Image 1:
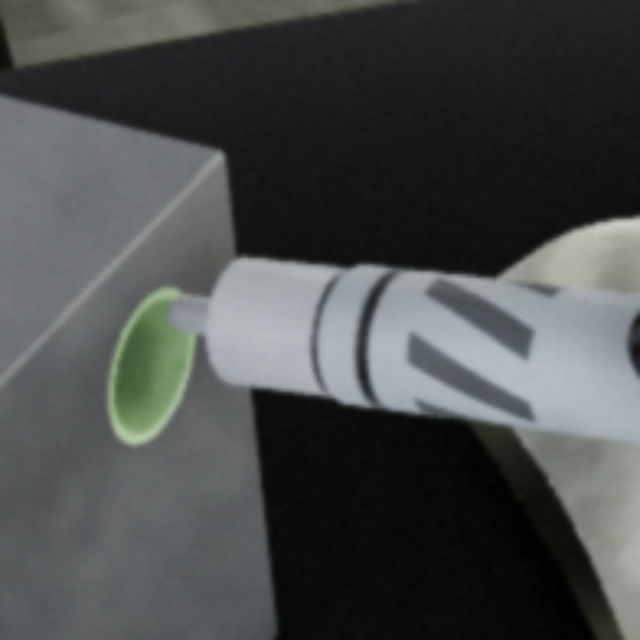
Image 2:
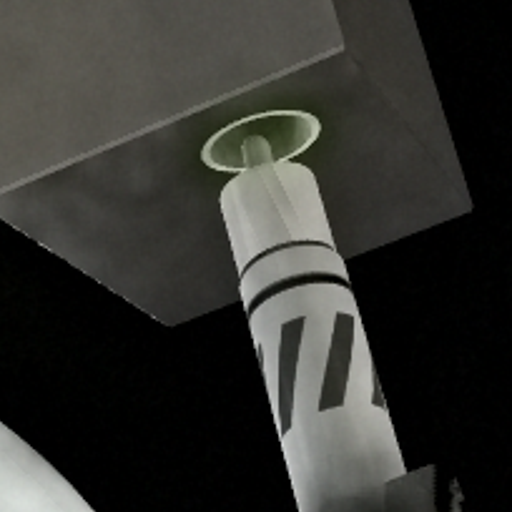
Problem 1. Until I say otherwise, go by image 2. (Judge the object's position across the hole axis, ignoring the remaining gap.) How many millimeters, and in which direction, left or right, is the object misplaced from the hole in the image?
0.8 mm, left
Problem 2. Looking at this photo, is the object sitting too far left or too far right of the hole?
It's sitting too far left.
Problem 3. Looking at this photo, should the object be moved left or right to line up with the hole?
It should be moved right.
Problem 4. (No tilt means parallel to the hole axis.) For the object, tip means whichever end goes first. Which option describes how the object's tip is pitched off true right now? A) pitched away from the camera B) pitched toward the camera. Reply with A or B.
A
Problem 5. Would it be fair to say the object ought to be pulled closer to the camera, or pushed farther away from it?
pushed
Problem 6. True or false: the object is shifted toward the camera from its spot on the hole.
True
